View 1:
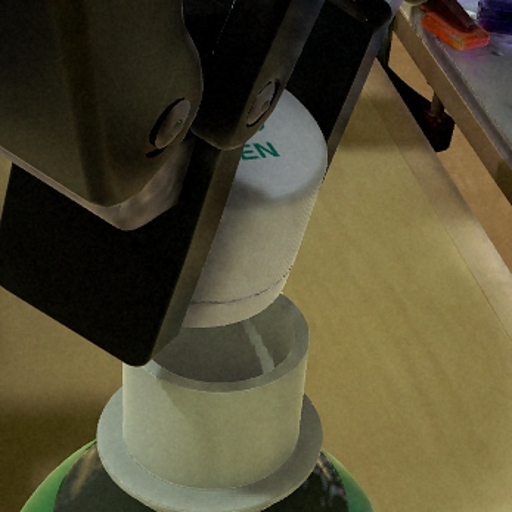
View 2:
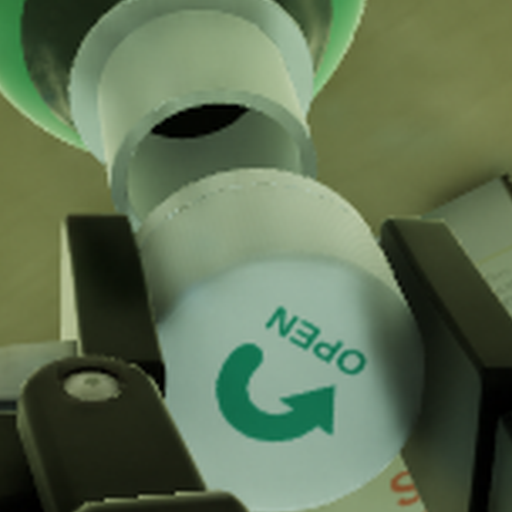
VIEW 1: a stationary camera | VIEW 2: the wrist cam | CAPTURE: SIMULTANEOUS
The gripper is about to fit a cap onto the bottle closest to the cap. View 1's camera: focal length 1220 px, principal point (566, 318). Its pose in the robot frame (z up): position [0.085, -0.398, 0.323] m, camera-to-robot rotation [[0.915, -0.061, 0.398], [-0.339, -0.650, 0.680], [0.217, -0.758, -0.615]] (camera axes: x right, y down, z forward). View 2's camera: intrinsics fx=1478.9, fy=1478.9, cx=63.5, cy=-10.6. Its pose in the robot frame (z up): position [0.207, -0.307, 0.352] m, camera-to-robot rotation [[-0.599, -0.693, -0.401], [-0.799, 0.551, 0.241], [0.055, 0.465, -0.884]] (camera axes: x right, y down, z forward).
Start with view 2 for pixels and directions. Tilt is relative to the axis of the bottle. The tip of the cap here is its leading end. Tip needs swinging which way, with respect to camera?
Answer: Toward the camera.

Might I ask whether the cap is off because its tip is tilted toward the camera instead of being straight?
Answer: No

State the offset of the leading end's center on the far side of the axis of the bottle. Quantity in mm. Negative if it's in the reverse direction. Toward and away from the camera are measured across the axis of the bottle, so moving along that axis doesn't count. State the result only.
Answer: +6.3
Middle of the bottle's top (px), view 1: (218, 329)
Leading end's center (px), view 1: (173, 241)
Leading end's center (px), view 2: (249, 293)
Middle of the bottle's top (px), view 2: (214, 178)
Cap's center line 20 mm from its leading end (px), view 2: (282, 384)
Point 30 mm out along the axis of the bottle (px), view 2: (256, 347)
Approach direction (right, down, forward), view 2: [-0.05, -0.46, 0.88]
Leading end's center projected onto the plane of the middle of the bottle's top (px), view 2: (230, 217)
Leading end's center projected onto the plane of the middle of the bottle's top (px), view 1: (171, 324)
